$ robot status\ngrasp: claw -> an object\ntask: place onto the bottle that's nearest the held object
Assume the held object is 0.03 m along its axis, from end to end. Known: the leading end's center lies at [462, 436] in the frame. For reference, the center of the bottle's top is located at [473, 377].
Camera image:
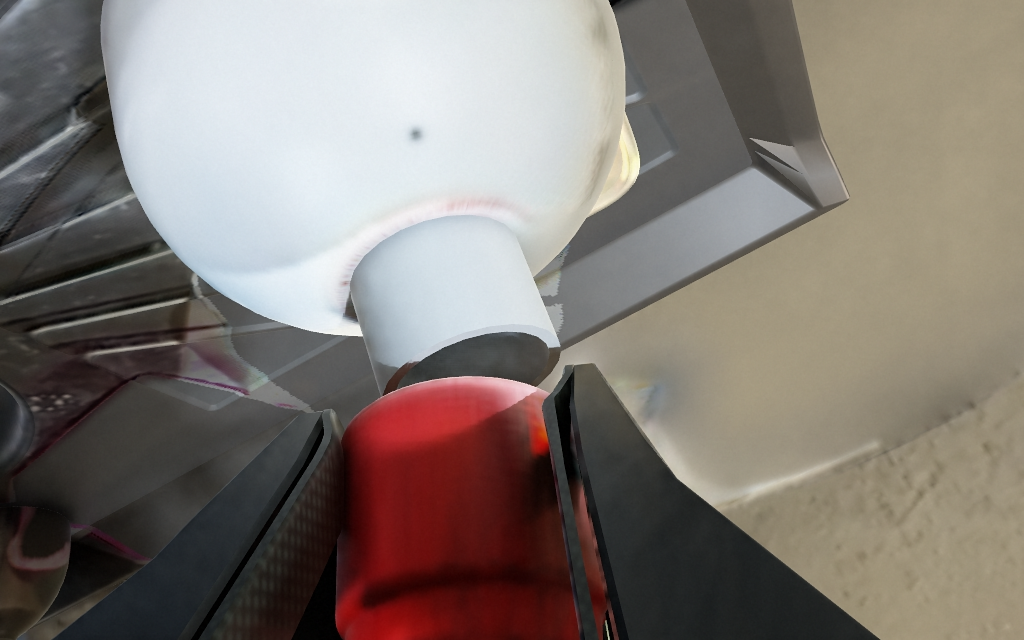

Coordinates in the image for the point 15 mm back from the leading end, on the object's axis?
[469, 558]
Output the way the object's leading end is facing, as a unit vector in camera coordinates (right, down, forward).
[-0.08, -0.80, 0.59]
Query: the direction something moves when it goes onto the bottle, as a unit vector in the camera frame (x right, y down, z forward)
[-0.32, -0.82, 0.48]
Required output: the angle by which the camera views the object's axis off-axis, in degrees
60
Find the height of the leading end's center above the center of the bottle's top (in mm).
7.1
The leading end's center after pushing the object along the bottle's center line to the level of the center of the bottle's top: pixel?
[445, 384]
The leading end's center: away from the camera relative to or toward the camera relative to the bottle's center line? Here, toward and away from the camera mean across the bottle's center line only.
toward
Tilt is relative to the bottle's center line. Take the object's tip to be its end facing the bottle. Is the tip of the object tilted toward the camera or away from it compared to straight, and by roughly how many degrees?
Away from the camera, 8°
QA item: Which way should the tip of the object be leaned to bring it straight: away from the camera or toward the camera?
The tip should be leaned 8° toward the camera.
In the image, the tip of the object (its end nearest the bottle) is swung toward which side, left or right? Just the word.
right
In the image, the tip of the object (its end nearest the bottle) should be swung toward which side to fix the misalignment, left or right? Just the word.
left
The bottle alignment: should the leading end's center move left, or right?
right
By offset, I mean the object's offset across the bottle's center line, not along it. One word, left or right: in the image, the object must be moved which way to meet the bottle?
right
